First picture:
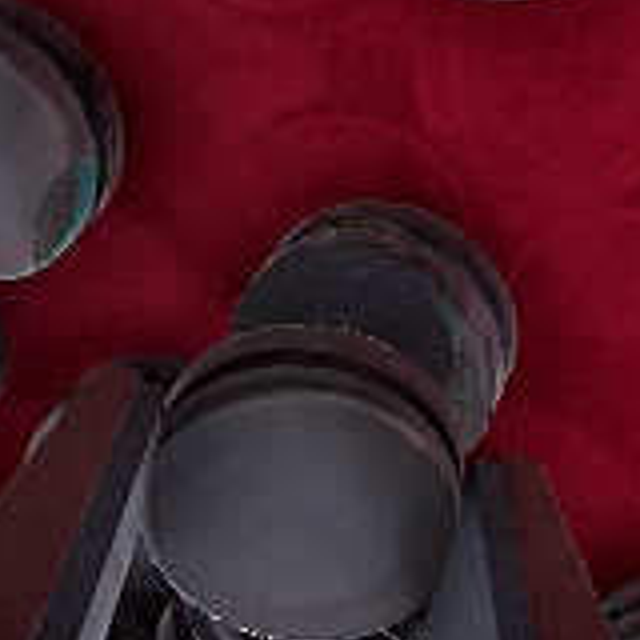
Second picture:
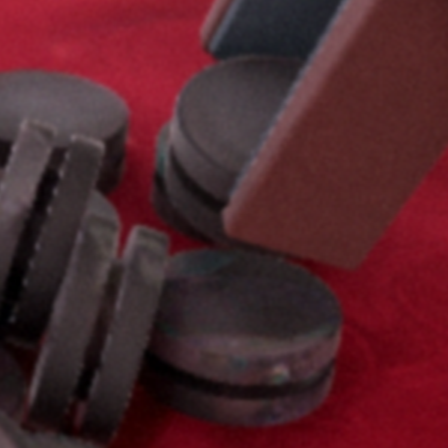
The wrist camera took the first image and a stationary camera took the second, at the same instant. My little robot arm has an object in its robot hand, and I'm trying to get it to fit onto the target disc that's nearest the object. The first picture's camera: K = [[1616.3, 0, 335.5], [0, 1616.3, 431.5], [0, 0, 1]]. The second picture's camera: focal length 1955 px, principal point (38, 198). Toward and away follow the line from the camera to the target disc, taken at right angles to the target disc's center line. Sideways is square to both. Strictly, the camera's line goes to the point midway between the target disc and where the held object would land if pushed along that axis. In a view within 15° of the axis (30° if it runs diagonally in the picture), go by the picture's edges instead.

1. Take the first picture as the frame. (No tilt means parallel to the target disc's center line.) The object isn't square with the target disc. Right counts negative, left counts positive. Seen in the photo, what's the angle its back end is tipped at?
-12.1°
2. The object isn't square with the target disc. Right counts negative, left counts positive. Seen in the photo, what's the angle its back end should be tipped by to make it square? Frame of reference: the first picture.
12.1°
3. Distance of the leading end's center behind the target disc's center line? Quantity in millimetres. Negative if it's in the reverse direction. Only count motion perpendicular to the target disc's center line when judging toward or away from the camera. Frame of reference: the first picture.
-2.3
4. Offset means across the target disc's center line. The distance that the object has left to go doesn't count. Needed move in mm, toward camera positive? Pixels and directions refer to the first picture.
-2.3 mm
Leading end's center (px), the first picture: (310, 451)
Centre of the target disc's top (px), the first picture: (358, 371)
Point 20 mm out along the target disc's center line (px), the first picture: (305, 463)
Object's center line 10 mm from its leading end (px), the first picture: (300, 509)
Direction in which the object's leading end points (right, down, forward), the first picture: [0.10, -0.59, 0.80]
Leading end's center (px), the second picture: (270, 186)
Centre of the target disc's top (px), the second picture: (238, 299)
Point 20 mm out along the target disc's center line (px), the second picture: (255, 188)
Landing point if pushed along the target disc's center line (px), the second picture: (253, 301)
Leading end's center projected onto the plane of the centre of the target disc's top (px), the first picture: (365, 356)
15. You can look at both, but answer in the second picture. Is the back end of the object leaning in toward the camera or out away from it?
toward
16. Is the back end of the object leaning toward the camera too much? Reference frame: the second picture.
Yes
